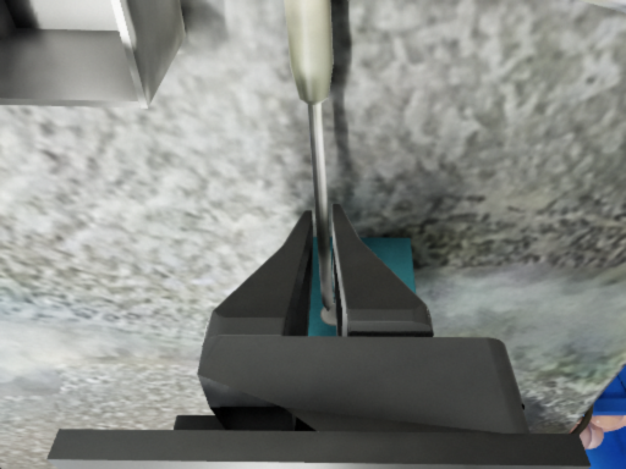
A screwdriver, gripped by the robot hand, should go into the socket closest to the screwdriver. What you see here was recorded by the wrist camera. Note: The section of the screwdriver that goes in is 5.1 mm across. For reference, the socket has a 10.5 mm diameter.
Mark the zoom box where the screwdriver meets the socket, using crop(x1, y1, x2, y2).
crop(250, 220, 380, 350)
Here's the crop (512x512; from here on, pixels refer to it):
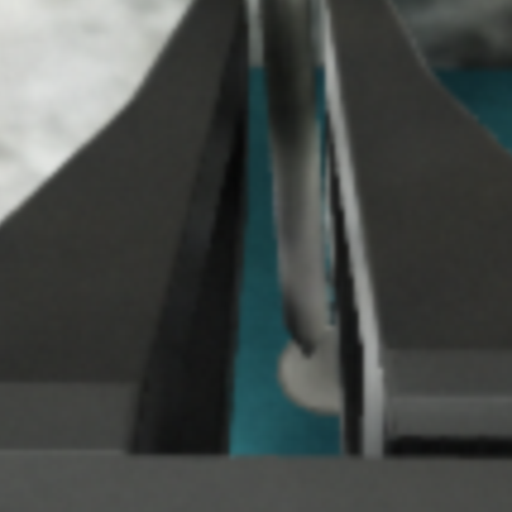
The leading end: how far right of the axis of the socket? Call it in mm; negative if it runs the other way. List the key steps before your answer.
Leading end at (309, 356), socket at (330, 369)
Gap along the axis ≈ 2.1 mm
Pushed straight in, it lands at (309, 367)
Its miss has a component of 20.9 px left
Scale that way ≈ 8.97 px/mm
Offset = 20.9 / 8.97 = 2.3 mm
Final answer: -2.3
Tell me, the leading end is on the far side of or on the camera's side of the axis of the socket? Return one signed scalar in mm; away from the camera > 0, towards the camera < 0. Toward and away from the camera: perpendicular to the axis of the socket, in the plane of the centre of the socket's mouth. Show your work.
Leading end at (309, 356), socket at (330, 369)
Gap along the axis ≈ 2.1 mm
Pushed straight in, it lands at (309, 367)
Its miss has a component of 3.3 px away from the camera
Scale that way ≈ 7.45 px/mm
Offset = 3.3 / 7.45 = 0.4 mm
Final answer: 0.4
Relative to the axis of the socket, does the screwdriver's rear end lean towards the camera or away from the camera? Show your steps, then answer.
If it were straight, the screwdriver would be seen about 36° from end-on
It's seen about 51° from end-on
Its rear end leans 51 - 36 = 15° away from the camera, so its leading end points towards the camera
Final answer: away
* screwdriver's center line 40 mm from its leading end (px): (287, 41)
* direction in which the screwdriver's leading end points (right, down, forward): [0.07, 0.87, 0.50]
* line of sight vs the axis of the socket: 35°
